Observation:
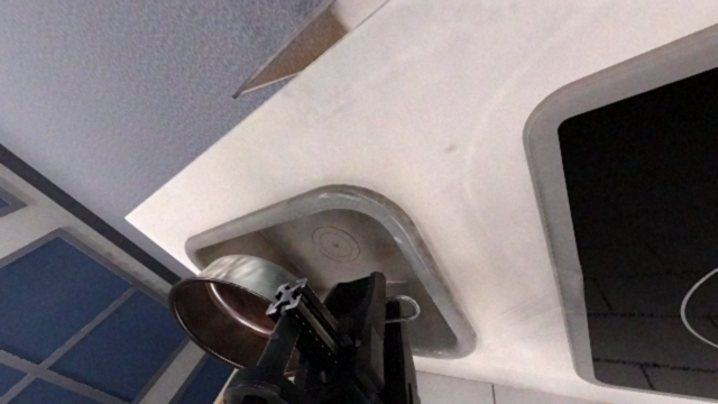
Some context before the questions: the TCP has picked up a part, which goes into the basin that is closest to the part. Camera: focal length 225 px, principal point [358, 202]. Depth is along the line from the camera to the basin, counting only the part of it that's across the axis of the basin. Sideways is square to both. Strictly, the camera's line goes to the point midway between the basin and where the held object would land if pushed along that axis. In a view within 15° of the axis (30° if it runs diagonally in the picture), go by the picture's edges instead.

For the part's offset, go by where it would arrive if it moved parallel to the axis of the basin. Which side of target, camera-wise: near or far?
Near.
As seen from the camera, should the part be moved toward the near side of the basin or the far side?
far
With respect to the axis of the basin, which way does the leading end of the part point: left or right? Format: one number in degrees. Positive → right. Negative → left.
-1
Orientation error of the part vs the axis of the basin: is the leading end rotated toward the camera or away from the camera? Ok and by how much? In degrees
away, 11°
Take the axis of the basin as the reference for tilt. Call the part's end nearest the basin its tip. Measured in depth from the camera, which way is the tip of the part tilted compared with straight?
Away from the camera
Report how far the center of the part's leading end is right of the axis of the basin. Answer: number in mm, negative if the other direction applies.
-31
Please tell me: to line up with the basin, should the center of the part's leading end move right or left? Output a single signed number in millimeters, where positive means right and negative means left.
31
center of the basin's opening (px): [307, 299]
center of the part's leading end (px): [264, 297]
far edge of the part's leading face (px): [252, 323]
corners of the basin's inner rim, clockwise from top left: [181, 253], [368, 195], [471, 359], [285, 336]
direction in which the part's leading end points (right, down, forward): [0.21, -0.48, 0.85]
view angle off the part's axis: 61°
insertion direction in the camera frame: [0.31, -0.61, 0.74]
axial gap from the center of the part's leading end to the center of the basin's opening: 21 mm
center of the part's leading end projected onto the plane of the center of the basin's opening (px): [280, 274]
